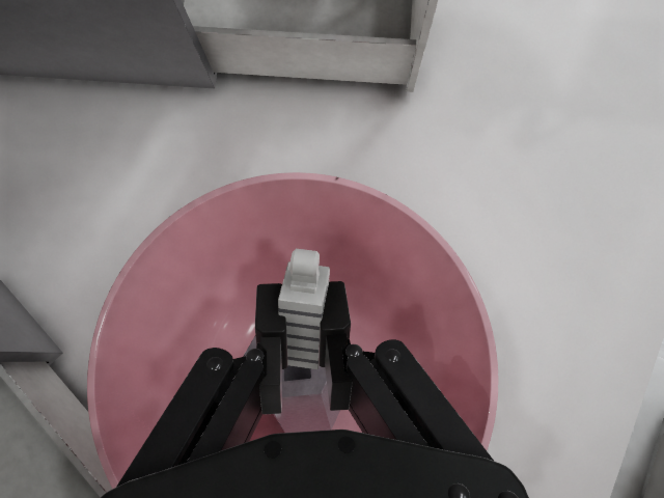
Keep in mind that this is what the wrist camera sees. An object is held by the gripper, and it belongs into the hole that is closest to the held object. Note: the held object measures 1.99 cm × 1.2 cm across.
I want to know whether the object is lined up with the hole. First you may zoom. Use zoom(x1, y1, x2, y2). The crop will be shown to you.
zoom(160, 148, 510, 498)
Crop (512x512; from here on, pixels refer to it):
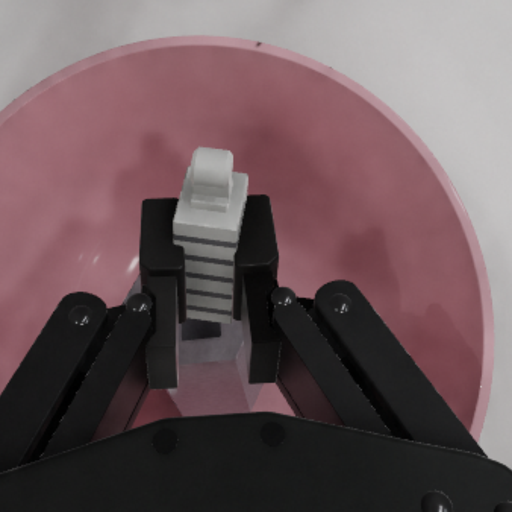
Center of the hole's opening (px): (193, 300)
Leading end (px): (210, 280)
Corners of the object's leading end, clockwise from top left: (192, 239), (245, 246), (231, 324), (173, 316)
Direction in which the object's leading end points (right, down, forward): [-0.04, 0.69, 0.73]
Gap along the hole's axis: 36 mm
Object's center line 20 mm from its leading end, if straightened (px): (198, 237)
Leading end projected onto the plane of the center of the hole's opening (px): (228, 340)
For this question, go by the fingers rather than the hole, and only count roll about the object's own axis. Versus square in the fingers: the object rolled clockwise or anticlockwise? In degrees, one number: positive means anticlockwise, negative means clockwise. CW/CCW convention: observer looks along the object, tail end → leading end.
-13
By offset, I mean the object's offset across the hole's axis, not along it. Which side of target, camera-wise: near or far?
Near.
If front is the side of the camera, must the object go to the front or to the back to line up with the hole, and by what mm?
To the back, 14 mm.
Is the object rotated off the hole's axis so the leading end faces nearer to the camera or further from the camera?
Nearer
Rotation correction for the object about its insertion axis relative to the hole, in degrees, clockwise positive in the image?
-12
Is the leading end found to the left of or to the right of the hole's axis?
Right
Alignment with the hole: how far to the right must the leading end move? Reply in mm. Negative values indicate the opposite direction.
-5
